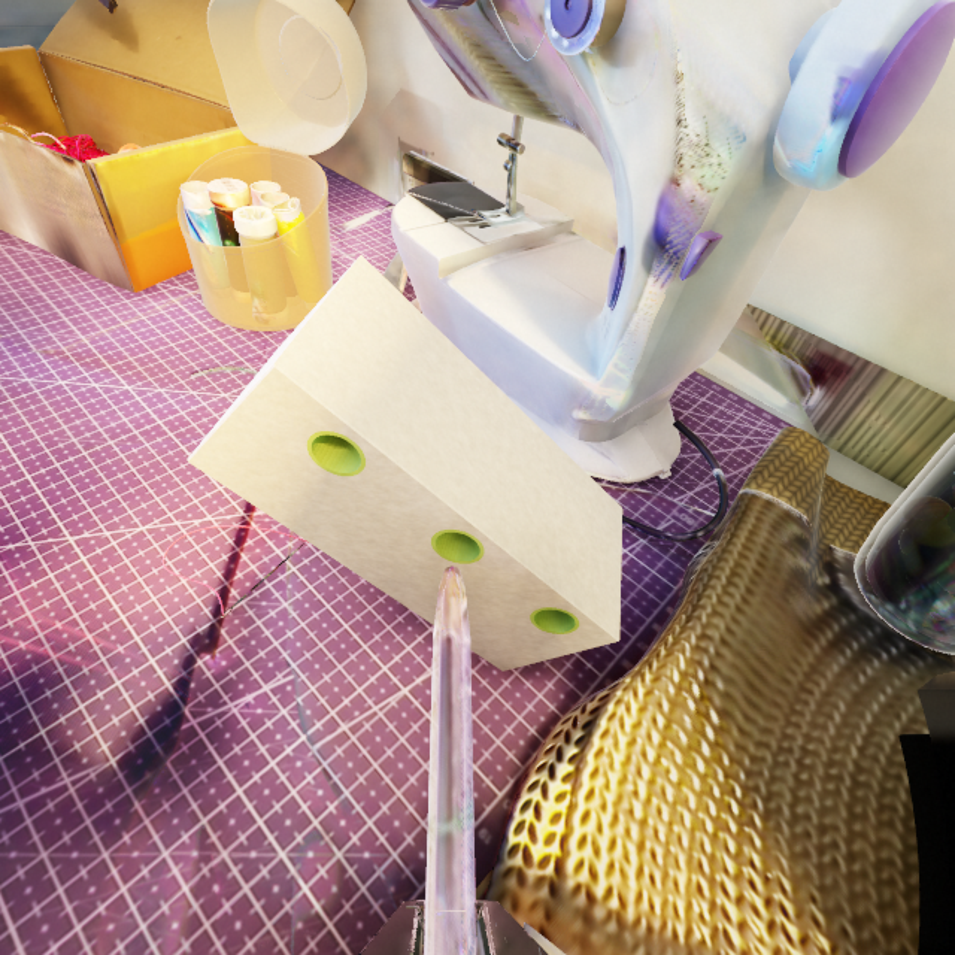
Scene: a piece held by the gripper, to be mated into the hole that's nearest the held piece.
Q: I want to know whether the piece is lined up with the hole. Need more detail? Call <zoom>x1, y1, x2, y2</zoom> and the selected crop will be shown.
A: <zoom>330, 490, 540, 700</zoom>
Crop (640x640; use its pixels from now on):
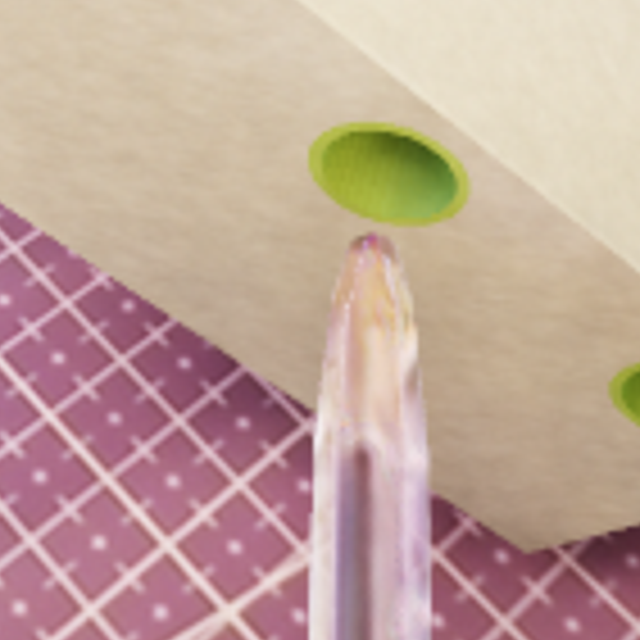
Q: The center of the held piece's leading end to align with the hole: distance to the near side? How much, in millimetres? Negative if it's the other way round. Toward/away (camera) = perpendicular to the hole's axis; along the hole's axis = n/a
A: 0.0
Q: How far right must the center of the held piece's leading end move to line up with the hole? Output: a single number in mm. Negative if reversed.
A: 0.0
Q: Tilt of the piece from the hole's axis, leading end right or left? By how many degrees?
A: left, 13°
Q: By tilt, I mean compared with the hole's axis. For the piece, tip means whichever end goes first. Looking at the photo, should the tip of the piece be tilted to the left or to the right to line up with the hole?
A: To the right.
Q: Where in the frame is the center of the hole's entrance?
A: (388, 175)
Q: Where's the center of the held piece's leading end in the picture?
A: (372, 233)
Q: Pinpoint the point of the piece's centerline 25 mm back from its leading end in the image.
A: (370, 543)
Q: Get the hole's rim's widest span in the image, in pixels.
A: 139 px
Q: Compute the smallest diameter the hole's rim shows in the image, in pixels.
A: 82 px
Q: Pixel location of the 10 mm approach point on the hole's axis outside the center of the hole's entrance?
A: (360, 276)
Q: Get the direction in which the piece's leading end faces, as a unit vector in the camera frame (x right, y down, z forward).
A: [-0.03, -0.76, 0.65]
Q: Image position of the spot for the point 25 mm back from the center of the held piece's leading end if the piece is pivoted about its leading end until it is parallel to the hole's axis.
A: (289, 526)
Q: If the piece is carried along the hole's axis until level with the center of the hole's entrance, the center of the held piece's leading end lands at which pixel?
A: (388, 175)
